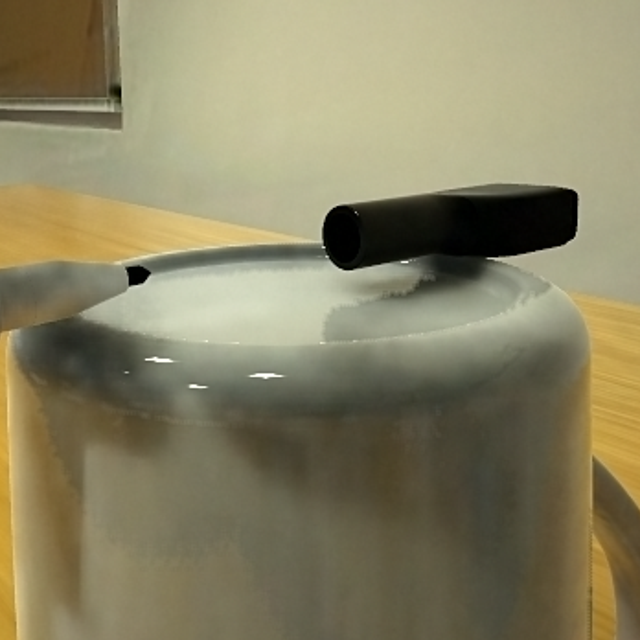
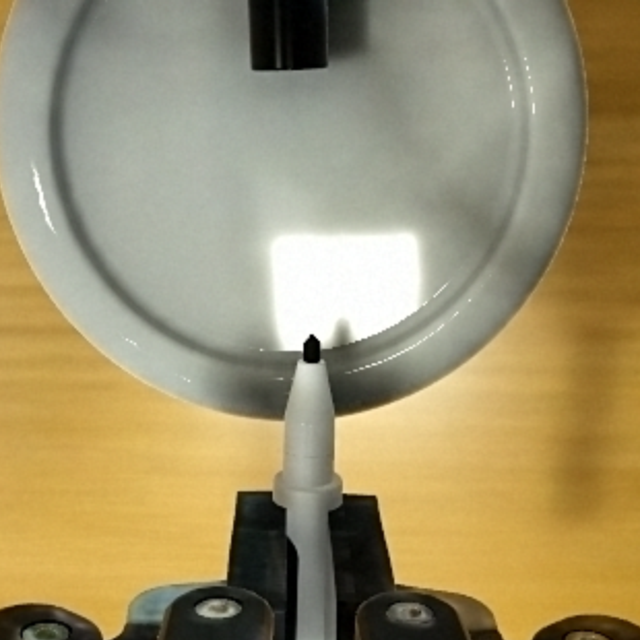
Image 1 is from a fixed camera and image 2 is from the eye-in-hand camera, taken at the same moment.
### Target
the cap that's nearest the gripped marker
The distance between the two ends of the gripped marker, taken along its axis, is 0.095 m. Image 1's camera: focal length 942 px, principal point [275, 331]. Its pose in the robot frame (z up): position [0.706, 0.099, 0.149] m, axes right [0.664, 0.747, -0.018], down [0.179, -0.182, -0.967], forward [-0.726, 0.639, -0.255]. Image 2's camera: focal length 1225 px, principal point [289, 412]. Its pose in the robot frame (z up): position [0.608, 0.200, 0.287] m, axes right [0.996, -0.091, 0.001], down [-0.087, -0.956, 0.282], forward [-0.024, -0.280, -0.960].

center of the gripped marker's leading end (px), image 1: [151, 272]
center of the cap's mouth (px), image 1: [342, 238]
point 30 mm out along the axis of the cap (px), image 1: [172, 266]
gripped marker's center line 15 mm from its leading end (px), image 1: [37, 293]
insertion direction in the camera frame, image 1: [0.78, -0.18, 0.60]
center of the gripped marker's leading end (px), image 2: [312, 332]
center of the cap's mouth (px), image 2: [289, 69]
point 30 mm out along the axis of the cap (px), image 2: [298, 302]
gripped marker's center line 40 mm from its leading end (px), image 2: [304, 599]
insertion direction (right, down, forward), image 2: [-0.04, -0.96, -0.29]
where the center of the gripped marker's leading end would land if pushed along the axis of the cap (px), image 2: [303, 69]
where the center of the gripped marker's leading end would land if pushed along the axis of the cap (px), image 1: [350, 239]
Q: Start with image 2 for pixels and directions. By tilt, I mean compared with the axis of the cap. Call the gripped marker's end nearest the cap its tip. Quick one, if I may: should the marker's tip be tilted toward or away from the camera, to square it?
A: Away
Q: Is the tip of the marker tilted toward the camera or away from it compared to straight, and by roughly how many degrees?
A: Toward the camera, 2°
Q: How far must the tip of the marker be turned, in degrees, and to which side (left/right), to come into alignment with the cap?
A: 4 degrees, left
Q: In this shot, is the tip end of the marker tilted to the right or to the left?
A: It's tilted to the right.
